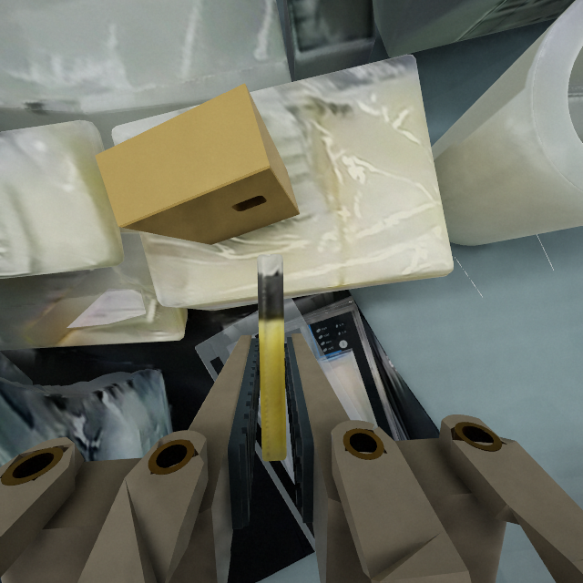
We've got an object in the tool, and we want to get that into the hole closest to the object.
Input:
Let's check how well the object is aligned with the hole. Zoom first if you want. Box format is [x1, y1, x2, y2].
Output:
[150, 140, 370, 360]
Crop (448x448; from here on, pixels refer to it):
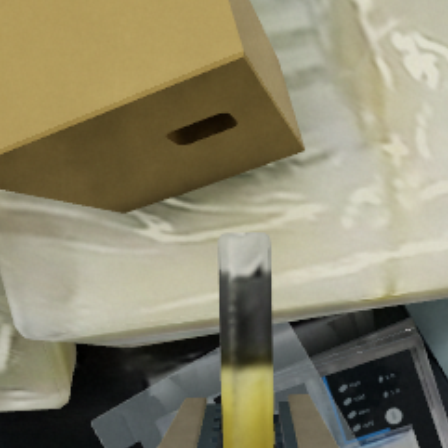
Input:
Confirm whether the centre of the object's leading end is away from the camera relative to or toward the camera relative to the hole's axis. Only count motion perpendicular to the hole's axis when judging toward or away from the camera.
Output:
Toward
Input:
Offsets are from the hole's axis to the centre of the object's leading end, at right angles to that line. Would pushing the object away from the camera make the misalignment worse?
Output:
No
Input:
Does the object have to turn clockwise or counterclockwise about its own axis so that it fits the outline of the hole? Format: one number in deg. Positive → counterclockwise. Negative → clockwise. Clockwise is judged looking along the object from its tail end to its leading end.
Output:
14
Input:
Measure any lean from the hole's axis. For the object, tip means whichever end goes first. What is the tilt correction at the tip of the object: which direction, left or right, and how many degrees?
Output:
Left, 16°
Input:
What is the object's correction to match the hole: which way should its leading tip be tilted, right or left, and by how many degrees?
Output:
Left, 16 degrees
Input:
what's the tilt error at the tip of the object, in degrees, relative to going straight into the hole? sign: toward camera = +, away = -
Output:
+3°
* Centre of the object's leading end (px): [244, 233]
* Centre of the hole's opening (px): [202, 129]
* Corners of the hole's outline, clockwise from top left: [161, 135], [226, 110], [240, 124], [181, 146]
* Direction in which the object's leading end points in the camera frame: [-0.02, -1.00, -0.07]
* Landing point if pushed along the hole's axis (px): [210, 122]
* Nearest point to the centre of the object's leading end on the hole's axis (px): [235, 237]
